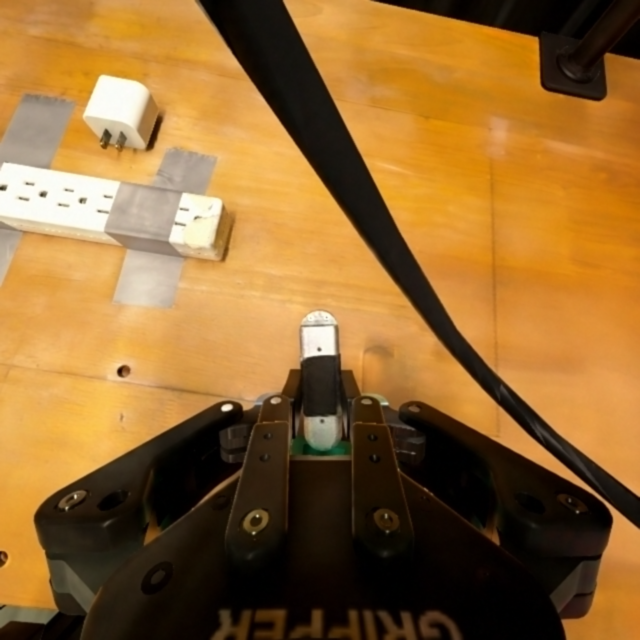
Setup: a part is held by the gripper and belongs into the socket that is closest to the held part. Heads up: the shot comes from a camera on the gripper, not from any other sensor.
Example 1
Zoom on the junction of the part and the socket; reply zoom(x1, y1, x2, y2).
zoom(230, 330, 450, 550)
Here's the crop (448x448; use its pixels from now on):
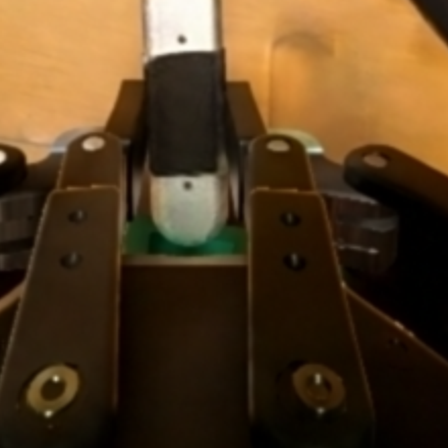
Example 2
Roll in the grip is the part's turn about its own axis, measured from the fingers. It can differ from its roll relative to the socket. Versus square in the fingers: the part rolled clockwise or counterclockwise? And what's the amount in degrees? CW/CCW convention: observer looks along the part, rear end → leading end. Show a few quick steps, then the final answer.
Across its leading end, its midline runs from (173, 226) to (208, 225)
Square in the fingers, that would run from (173, 227) to (208, 225)
So it's rolled about 0°
So: 0 deg
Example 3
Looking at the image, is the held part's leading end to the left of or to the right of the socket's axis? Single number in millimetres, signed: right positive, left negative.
-4.2
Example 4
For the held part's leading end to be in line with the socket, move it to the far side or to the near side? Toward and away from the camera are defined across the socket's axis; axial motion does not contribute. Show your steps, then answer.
Leading end at (190, 226), socket at (192, 276)
Gap along the axis ≈ 3.7 mm
Pushed straight in, it lands at (189, 234)
Its miss has a component of 38.8 px to the far side
Scale that way ≈ 2.64 px/mm
Offset = 38.8 / 2.64 = 14.7 mm
So: near side
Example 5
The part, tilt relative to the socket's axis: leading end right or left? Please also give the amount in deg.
14 deg right
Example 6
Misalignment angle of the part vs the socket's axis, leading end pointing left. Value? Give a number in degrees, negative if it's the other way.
-14
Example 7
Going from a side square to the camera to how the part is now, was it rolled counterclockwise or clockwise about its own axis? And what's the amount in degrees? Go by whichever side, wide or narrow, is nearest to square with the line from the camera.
1 deg clockwise
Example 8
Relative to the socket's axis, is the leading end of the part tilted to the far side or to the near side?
near side
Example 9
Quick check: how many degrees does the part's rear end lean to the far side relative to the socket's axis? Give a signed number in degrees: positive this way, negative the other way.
10
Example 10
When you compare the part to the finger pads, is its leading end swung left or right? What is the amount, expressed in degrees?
2 deg right
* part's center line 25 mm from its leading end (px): (187, 154)
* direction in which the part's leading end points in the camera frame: [0.04, 0.99, 0.14]
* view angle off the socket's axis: 41 deg
